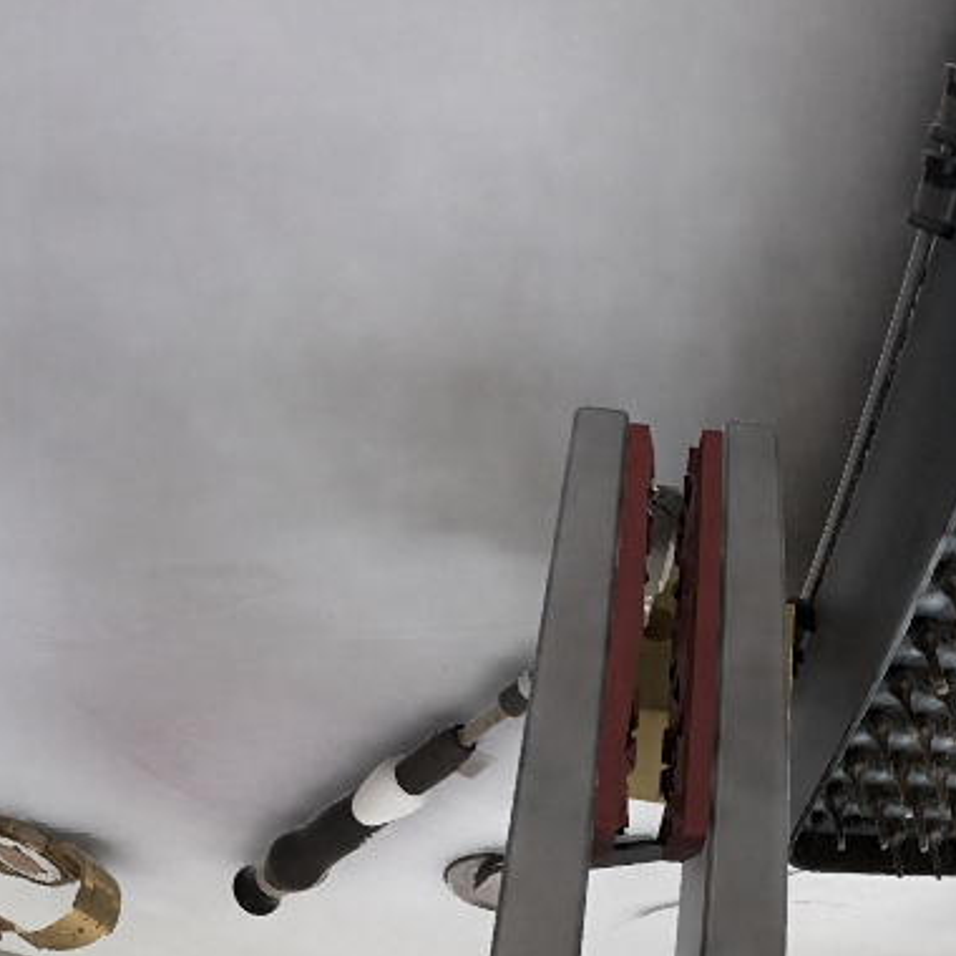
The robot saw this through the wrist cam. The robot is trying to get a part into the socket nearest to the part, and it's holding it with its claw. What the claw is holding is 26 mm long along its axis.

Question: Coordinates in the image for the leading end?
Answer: (640, 616)

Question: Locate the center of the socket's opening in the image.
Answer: (656, 623)

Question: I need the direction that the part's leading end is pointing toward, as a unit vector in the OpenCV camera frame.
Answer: [-0.05, 0.50, 0.87]

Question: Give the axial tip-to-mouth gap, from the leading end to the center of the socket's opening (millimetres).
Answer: 1

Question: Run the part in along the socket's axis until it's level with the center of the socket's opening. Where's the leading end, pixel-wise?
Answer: (638, 621)

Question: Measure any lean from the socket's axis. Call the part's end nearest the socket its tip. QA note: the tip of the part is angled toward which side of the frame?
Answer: Right

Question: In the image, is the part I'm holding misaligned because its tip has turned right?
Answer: Yes
